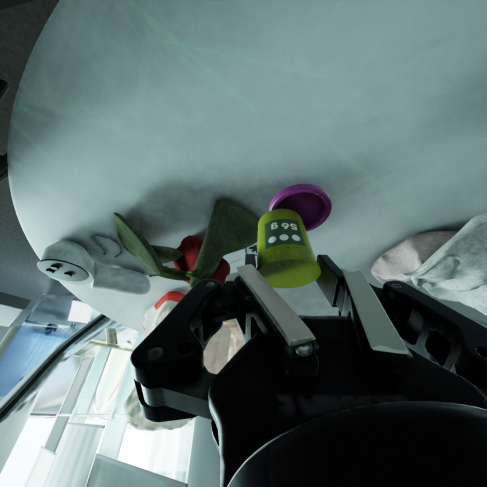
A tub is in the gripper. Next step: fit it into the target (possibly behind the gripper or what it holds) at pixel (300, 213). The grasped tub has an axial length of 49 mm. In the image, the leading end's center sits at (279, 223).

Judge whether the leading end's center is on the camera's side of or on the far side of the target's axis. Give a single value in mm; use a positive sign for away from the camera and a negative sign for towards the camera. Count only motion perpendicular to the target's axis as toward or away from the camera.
5.3
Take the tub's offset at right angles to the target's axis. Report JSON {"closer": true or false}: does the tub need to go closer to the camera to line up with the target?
{"closer": true}
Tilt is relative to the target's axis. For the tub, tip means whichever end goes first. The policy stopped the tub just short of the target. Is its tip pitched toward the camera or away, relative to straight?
Its tip is pitched toward the camera.
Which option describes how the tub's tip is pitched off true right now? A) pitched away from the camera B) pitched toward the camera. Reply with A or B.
B
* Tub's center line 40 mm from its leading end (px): (283, 264)
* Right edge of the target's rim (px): (327, 208)
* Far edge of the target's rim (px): (301, 230)
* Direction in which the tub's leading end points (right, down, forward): [0.01, -0.82, 0.57]
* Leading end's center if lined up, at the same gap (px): (300, 215)
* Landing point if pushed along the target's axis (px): (279, 221)
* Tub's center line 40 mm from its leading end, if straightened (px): (283, 262)
